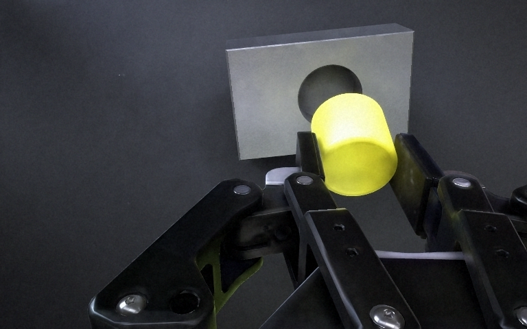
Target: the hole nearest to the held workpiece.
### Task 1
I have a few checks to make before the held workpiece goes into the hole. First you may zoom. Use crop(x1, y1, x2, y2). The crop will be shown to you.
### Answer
crop(240, 30, 420, 210)
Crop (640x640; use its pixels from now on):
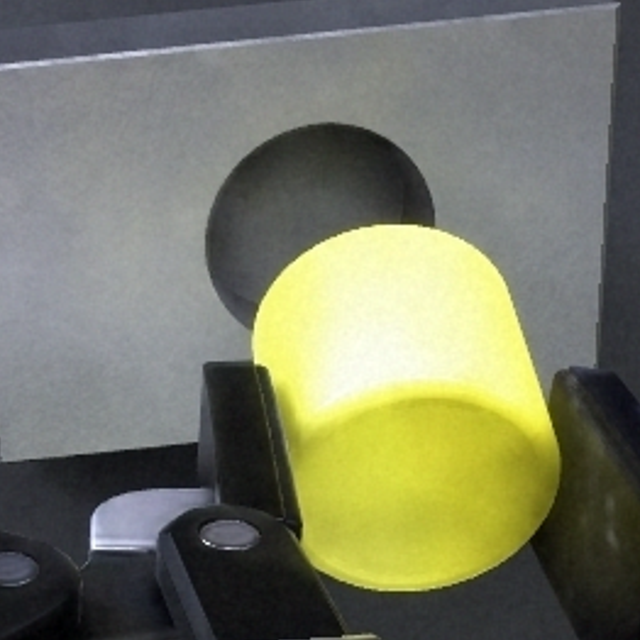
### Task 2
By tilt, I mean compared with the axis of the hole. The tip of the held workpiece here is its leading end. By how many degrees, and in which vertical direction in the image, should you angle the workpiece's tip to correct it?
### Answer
14.7° down
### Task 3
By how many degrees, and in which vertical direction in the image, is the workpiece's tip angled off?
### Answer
14.7° up
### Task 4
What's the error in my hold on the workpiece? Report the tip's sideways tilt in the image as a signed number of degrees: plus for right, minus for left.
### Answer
4.6°
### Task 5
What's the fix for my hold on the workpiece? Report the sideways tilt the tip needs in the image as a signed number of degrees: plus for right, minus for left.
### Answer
-4.6°
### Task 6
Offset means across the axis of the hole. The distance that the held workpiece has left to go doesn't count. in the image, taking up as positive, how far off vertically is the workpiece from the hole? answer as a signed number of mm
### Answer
-1.6 mm
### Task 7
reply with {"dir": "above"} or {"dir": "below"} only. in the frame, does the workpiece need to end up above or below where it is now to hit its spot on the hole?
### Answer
{"dir": "above"}
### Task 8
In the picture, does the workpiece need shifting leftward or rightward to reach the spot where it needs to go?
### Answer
It needs shifting leftward.
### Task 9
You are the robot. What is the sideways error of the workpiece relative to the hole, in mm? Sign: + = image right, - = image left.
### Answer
+0.6 mm
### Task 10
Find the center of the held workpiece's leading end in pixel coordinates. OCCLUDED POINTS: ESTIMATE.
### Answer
(381, 335)
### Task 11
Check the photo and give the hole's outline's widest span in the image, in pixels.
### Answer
238 px
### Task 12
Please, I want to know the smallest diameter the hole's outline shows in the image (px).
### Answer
217 px
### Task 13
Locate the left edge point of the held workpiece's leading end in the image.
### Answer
(252, 332)
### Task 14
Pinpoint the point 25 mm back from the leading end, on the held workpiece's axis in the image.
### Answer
(410, 469)
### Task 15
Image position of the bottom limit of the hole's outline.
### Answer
(313, 348)
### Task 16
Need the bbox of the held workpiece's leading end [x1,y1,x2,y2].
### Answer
[252, 224, 512, 435]
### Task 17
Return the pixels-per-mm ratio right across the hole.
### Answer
7.1
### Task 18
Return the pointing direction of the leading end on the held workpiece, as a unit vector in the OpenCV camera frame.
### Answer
[0.02, -0.64, 0.76]
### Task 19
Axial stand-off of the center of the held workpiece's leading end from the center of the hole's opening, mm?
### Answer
34.3 mm
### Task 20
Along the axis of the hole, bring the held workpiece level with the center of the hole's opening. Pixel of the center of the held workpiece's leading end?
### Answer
(323, 250)
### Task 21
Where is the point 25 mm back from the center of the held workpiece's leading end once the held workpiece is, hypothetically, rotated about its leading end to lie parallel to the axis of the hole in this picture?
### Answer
(437, 417)
